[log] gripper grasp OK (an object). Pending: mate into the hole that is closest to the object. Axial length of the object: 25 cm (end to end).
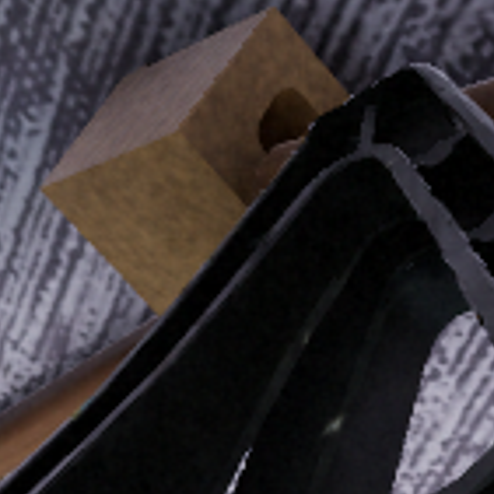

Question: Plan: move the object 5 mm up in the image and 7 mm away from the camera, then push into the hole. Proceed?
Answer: Not yet. Swing the object's tail end 2° up in the image and 7° toward the camera, pivoting on its leading end. Then make that move, and slide it straight in.
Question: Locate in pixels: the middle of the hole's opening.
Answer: (293, 133)
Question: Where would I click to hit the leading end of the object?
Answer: (276, 189)
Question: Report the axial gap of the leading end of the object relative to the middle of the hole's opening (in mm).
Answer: 3 mm
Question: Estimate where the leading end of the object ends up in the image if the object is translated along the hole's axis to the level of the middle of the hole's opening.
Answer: (255, 196)
